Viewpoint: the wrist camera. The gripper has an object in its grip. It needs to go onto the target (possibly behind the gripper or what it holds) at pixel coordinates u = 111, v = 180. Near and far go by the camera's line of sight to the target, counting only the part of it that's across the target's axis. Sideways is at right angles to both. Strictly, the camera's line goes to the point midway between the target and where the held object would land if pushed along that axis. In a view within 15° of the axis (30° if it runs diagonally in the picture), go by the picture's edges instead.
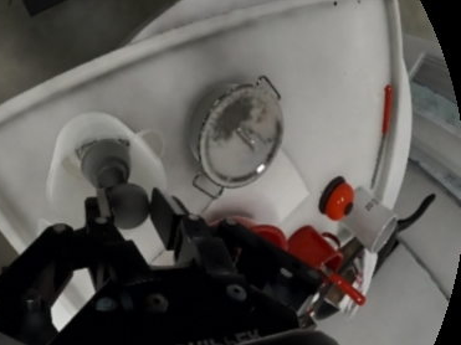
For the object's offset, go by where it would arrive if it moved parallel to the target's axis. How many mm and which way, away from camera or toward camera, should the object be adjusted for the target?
6.1 mm toward the camera.
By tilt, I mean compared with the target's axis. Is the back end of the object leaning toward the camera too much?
Yes
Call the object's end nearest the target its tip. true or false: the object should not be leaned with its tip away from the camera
true
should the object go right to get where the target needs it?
no
